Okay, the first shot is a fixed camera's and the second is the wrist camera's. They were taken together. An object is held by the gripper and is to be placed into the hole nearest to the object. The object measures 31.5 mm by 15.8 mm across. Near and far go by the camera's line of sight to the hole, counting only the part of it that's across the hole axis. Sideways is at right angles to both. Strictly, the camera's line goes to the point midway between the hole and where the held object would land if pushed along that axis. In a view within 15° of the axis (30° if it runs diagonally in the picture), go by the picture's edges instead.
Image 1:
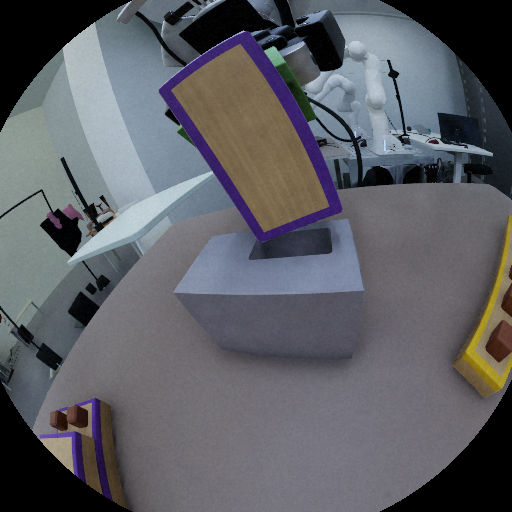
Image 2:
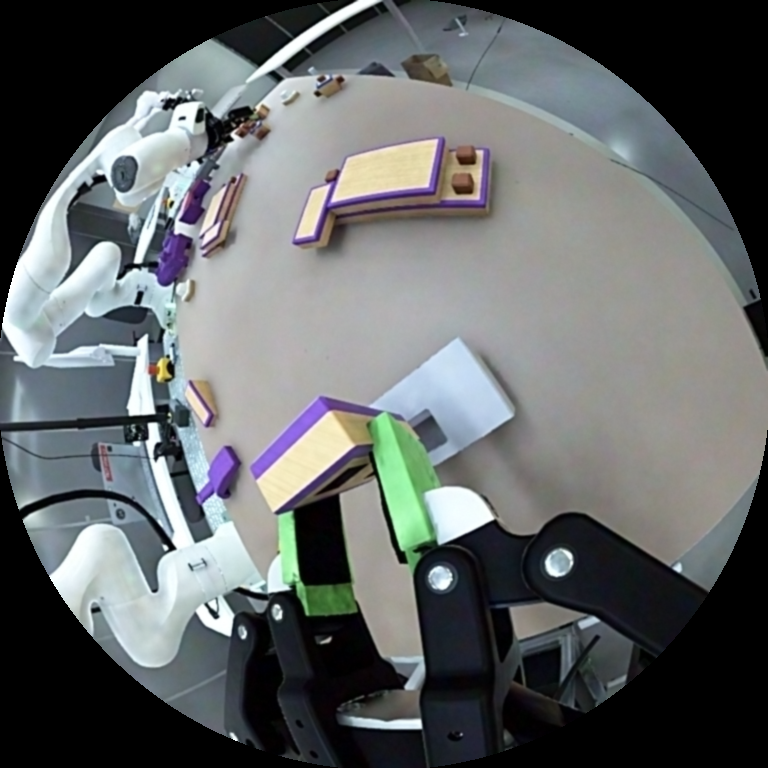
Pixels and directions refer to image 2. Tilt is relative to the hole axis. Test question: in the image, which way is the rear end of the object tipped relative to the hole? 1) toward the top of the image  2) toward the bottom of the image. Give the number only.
1

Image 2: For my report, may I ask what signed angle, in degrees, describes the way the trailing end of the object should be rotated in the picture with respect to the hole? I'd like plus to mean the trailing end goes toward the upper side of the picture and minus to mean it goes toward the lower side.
-4°

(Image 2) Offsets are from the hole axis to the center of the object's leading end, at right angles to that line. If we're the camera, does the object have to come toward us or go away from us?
toward us

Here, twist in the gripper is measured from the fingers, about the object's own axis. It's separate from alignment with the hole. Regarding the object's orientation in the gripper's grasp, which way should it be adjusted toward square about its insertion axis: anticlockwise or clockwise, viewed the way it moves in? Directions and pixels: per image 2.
Clockwise

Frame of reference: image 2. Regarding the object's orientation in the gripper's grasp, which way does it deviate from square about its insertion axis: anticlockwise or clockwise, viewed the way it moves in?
Anticlockwise

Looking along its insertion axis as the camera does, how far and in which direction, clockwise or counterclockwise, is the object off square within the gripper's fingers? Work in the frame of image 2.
It's 9° counterclockwise off square in the fingers.

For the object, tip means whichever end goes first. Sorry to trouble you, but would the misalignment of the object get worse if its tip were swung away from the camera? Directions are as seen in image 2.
Yes

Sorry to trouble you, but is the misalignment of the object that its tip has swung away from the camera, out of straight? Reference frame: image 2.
Yes

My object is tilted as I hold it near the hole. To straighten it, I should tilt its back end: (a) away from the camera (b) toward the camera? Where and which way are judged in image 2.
a

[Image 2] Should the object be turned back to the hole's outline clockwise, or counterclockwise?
clockwise

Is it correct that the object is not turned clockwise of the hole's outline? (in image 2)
Yes
